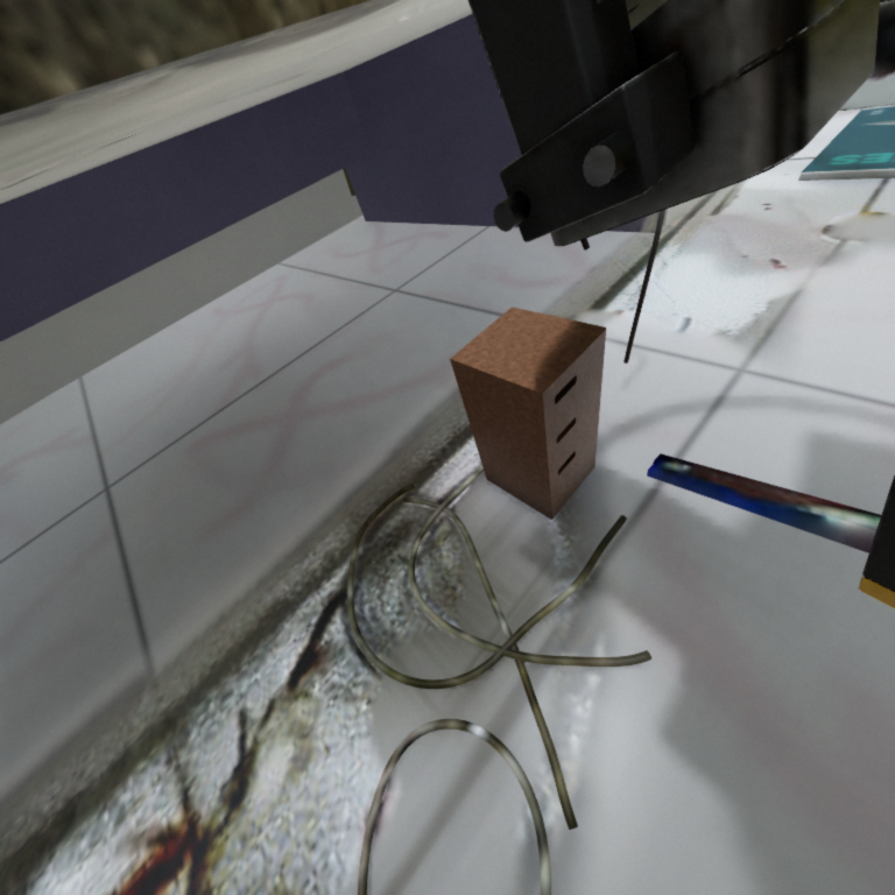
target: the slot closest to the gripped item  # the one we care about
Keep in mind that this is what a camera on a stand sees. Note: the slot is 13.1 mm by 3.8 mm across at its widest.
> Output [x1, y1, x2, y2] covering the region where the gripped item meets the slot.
[460, 310, 800, 650]
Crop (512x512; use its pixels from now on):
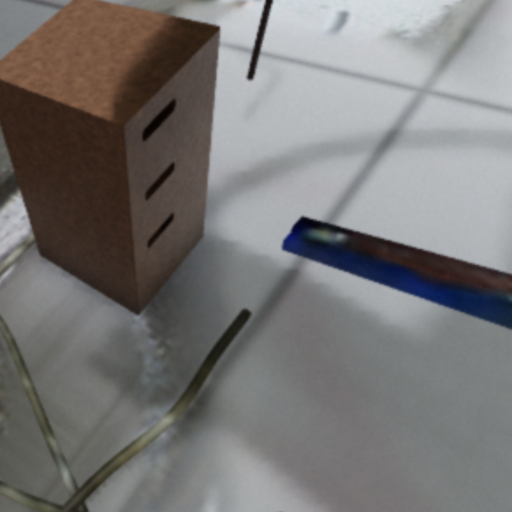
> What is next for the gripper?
Swing the gripped item's rear end 6° toward the bottom of the picture and 7° to the far side, pivoting on its leading end. Twist it 15° counterclockwise, as seen from its rear end. Move the gripped item 1 mm toward the bottom of the picture and 2 mm to the far side. Then guide it straight in.
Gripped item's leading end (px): (290, 232)
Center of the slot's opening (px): (160, 181)
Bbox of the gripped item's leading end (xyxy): [278, 216, 302, 248]
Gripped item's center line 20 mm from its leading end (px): (402, 266)
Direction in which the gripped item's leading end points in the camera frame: [-0.64, -0.29, 0.71]
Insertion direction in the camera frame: [-0.69, -0.41, 0.60]
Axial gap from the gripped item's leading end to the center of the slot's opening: 32 mm
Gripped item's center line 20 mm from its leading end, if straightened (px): (397, 277)
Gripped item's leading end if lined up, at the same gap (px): (290, 237)
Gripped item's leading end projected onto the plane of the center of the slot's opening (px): (158, 176)
